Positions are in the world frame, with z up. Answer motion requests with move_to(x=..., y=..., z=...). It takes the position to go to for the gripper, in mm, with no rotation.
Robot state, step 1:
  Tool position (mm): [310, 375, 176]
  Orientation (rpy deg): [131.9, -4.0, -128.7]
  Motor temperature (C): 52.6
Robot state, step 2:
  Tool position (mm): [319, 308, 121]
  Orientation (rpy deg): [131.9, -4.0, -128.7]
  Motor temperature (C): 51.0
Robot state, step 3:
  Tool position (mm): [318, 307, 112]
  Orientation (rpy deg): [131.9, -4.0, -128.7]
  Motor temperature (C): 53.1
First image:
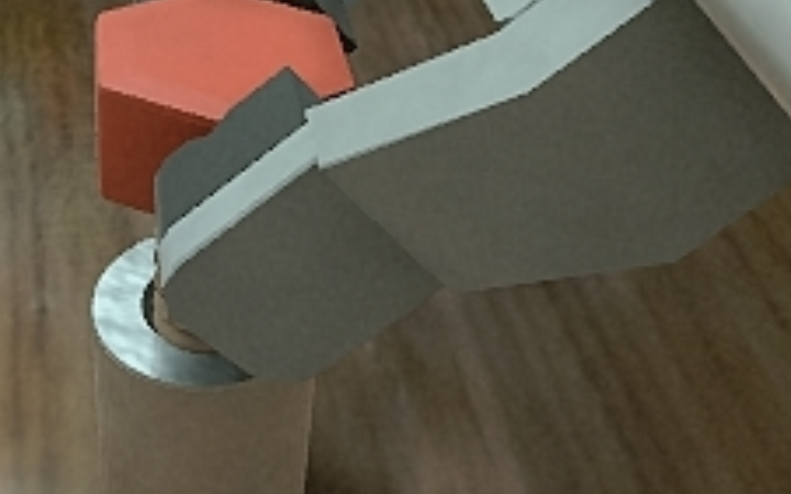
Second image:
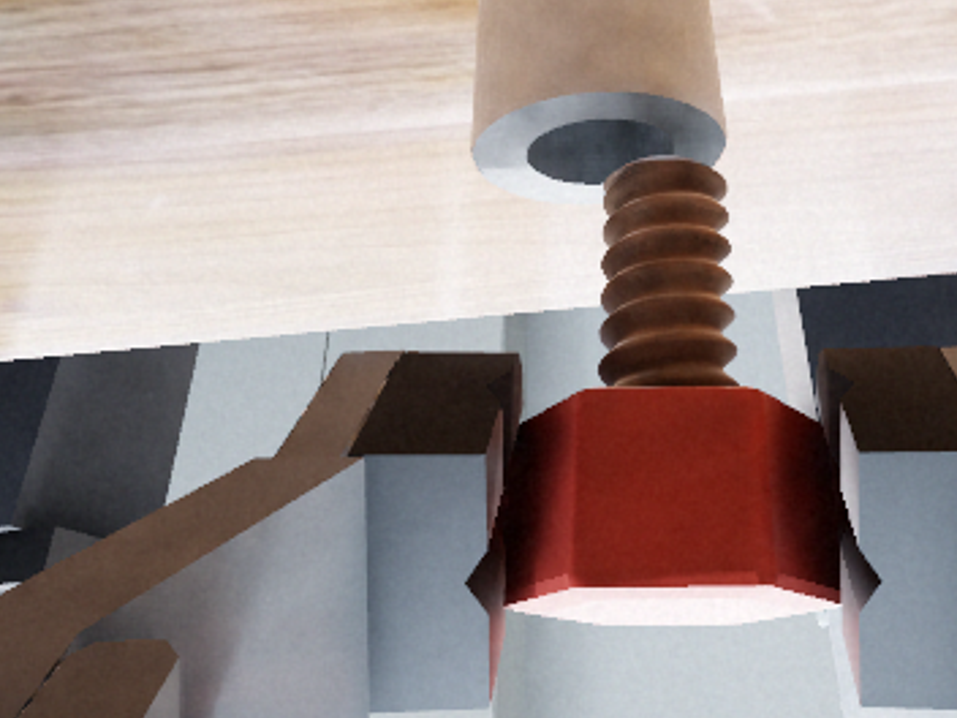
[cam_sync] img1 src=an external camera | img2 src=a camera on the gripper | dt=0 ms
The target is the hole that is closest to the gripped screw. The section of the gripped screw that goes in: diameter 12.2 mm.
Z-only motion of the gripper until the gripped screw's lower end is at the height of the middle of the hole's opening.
move_to(x=318, y=307, z=109)
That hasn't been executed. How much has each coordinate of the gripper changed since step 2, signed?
[-1, -1, -9]
